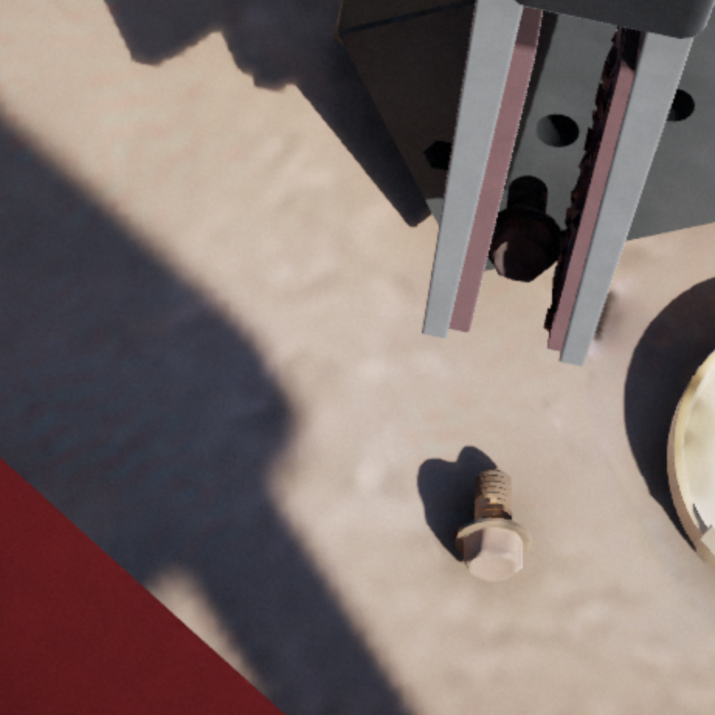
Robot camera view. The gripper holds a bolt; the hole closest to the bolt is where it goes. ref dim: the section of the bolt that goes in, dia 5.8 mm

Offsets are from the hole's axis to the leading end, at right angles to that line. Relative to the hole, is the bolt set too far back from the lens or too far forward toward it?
Too far back from the lens, 3 mm.
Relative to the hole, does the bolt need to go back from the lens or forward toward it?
Forward toward the lens, 3 mm.
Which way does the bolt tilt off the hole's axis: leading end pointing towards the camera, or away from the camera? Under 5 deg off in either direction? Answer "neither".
away
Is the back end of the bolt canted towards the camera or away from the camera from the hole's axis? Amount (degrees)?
10 deg towards
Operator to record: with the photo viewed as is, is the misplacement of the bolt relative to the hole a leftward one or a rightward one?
Leftward
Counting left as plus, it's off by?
3 mm
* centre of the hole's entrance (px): (557, 130)
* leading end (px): (528, 190)
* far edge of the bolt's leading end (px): (526, 206)
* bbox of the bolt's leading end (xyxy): [508, 173, 548, 206]
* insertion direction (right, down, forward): [0.11, -0.68, 0.72]
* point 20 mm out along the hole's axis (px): (545, 223)
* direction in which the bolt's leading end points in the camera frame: [0.09, -0.55, 0.83]
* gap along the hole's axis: 10 mm
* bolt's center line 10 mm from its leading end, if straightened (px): (522, 236)
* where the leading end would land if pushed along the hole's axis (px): (534, 143)
